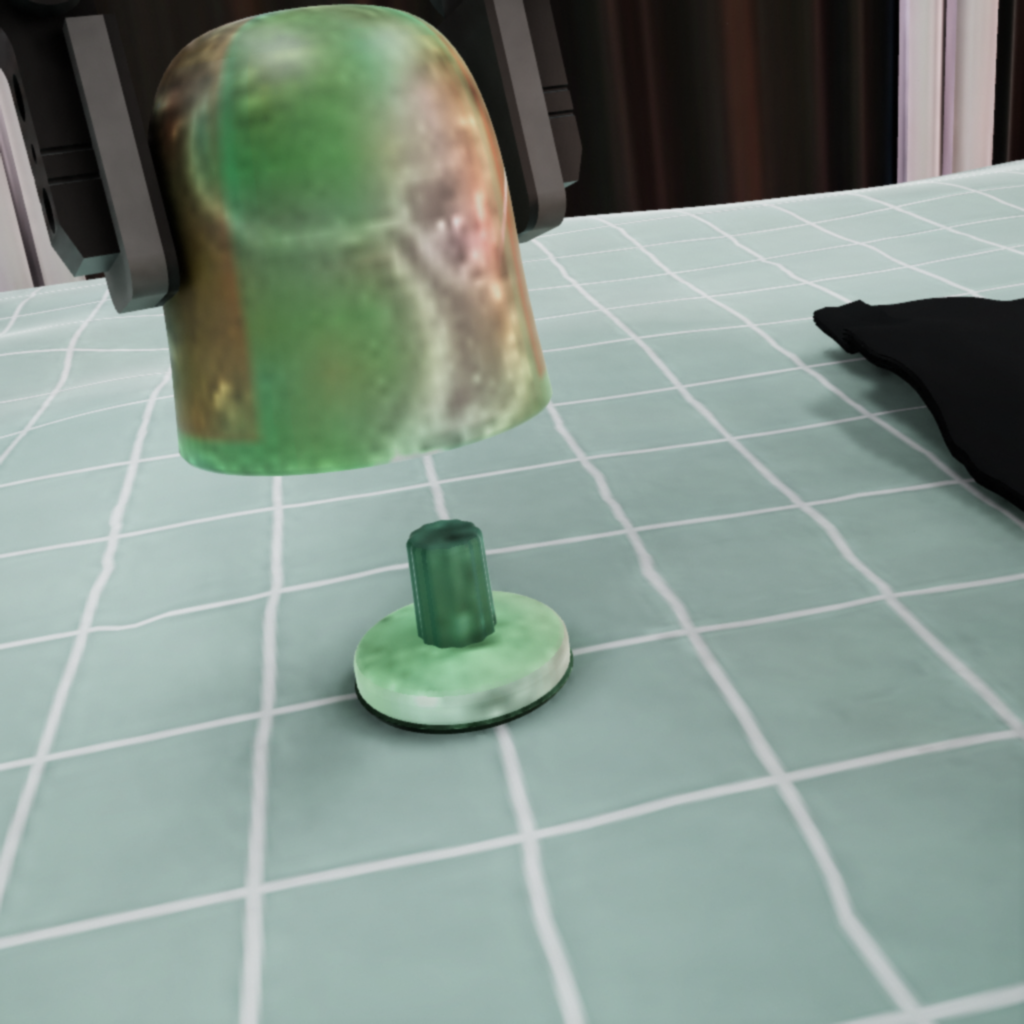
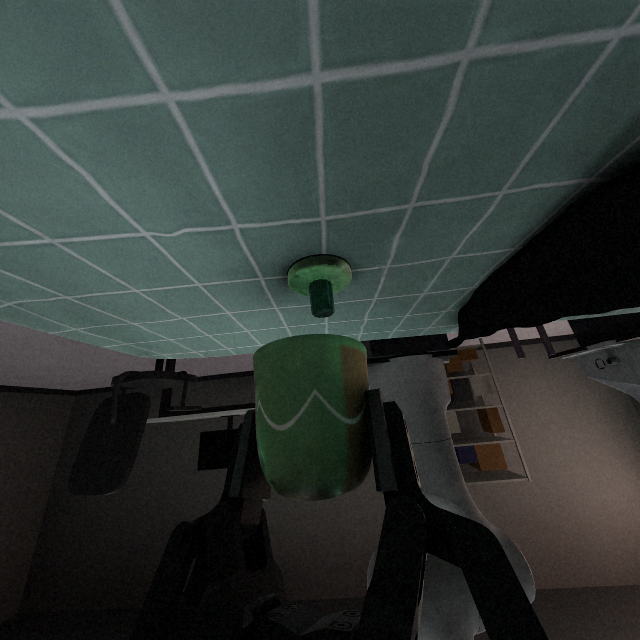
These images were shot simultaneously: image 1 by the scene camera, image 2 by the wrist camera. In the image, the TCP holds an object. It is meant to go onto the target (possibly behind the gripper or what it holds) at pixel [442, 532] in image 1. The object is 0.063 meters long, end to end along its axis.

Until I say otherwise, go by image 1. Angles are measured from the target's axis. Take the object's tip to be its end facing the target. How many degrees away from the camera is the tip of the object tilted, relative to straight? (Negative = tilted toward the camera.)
-6°
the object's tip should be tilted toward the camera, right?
no
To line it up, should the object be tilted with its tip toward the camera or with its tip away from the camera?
Tilt it 6° with its tip away from the camera.
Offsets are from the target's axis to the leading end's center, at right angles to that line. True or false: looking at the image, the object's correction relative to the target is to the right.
True
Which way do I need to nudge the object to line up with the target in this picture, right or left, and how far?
Right, 9 mm
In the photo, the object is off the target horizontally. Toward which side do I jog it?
The right side
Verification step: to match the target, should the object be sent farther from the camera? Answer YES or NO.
YES
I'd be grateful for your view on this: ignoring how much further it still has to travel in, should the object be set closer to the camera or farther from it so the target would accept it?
farther
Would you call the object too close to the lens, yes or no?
Yes
